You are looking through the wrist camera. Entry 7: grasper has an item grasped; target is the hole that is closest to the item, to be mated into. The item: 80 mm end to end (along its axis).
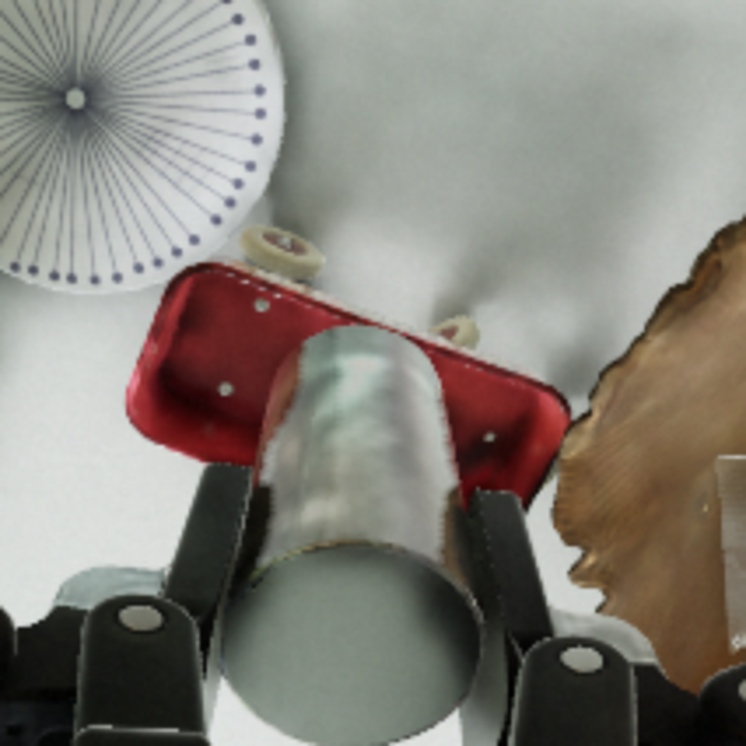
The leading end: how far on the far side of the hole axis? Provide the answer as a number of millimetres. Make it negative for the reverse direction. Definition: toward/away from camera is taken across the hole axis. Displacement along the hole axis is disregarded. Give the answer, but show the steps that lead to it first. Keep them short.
Leading end at (356, 404), hole at (348, 420)
Gap along the axis ≈ 37.7 mm
Pushed straight in, it lands at (357, 331)
Its miss has a component of 89.0 px toward the camera
Scale that way ≈ 4.05 px/mm
Offset = 89.0 / 4.05 = 22.0 mm
Answer: -22.0
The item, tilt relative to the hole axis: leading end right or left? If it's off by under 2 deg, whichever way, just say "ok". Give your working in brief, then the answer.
Leading end at (356, 404)
50 mm back along its center line: (354, 534)
If it were straight, that would be at (352, 548)
The difference has a component of 0.8 px right
At about 6.99 px/mm, that's 0.8 / 6.99 = 0.1 mm
Its tail end leans asin(0.1 / 50) = 0° that way
Answer: ok
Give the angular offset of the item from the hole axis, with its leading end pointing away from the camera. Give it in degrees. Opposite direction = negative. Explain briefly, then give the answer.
If it were straight, the item would be seen about 25° from end-on
It's seen about 23° from end-on
Its tail end leans 25 - 23 = 2° toward the camera, so its leading end points away from the camera
Answer: 2
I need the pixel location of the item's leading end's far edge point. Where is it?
(353, 480)
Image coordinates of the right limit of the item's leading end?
(442, 405)
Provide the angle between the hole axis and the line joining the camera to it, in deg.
26 deg
